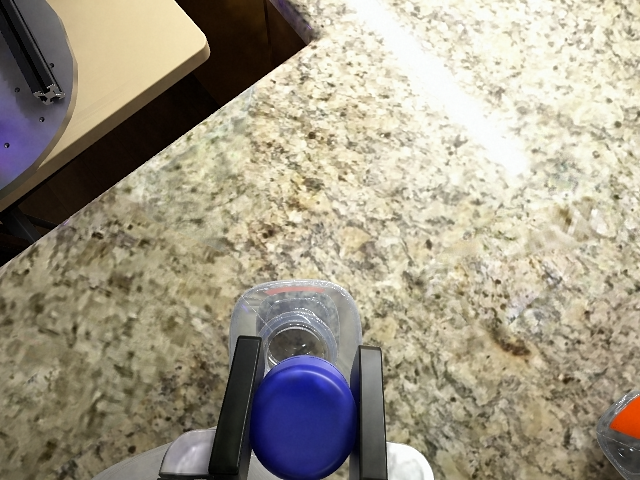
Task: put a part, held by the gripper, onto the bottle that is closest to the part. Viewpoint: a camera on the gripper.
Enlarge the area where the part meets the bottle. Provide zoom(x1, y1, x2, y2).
zoom(180, 250, 410, 480)
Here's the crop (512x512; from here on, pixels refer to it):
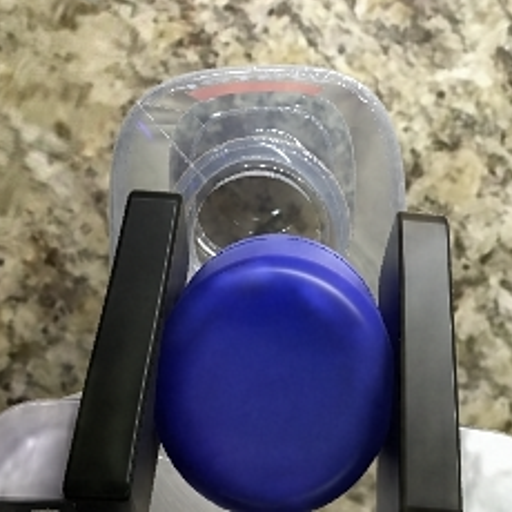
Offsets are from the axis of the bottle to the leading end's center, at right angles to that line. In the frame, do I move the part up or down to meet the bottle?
up
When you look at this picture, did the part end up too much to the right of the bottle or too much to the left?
right
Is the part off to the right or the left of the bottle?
It's off to the right.
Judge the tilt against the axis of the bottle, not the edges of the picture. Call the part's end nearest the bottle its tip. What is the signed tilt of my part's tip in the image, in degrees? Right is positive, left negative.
2°
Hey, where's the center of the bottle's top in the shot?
(255, 246)
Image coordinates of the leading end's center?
(276, 345)
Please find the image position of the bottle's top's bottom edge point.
(254, 333)
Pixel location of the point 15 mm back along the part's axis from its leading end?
(274, 374)
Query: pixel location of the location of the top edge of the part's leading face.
(277, 233)
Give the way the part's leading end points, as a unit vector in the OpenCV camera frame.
[-0.02, 0.17, 0.99]
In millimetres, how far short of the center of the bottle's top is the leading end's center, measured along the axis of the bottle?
Hard to tell from nearly end-on: probably 2 to 17 mm. A side view would settle it.
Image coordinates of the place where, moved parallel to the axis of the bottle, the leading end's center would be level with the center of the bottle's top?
(275, 334)
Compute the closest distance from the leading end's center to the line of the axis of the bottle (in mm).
13
